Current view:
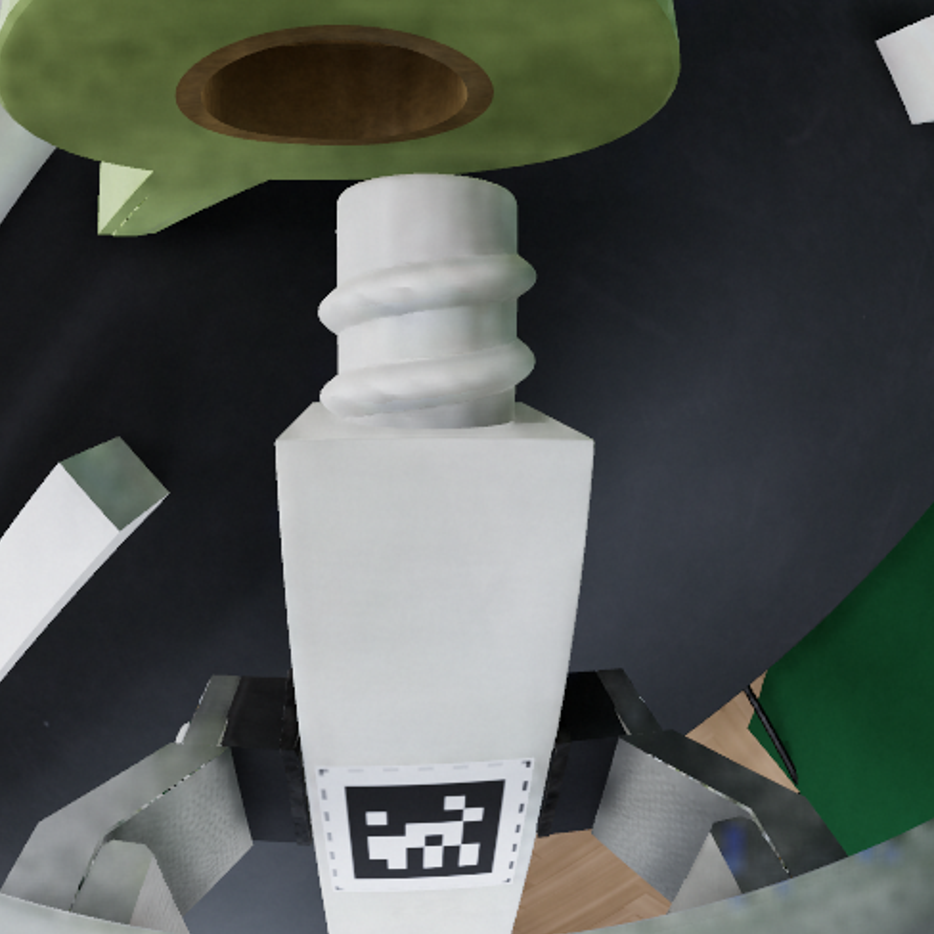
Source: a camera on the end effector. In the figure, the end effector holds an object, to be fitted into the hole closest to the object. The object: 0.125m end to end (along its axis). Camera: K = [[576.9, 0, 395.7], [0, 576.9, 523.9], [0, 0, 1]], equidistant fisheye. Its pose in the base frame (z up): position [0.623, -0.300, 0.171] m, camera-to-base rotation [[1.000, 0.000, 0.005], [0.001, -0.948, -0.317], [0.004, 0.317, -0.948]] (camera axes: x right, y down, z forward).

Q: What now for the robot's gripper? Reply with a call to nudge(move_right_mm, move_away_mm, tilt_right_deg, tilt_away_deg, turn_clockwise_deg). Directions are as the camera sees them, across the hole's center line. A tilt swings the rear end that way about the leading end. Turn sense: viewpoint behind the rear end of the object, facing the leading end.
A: nudge(-10.3, -3.0, 0, 0, 0)
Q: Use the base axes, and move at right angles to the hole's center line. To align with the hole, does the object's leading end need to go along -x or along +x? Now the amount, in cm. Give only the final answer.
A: 1.03 cm -x
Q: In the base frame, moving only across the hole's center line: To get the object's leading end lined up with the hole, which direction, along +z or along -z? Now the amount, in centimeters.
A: 0.33 cm +z
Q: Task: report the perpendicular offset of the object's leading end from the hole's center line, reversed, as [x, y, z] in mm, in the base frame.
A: [-10.3, 0.0, 3.3]
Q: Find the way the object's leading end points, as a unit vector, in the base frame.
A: [0.00, 1.00, 0.00]
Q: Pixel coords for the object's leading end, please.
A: (427, 194)
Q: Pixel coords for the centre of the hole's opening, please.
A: (334, 99)
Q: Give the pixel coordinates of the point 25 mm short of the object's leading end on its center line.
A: (426, 408)
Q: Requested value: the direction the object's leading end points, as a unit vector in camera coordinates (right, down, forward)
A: [0.00, -0.95, -0.32]
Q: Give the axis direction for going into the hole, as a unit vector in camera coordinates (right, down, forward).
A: [0.00, -0.95, -0.32]
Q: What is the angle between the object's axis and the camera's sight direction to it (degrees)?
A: 76
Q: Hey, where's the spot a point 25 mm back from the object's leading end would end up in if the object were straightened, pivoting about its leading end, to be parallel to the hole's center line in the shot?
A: (426, 408)
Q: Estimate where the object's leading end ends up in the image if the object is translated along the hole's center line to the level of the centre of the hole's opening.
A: (426, 109)
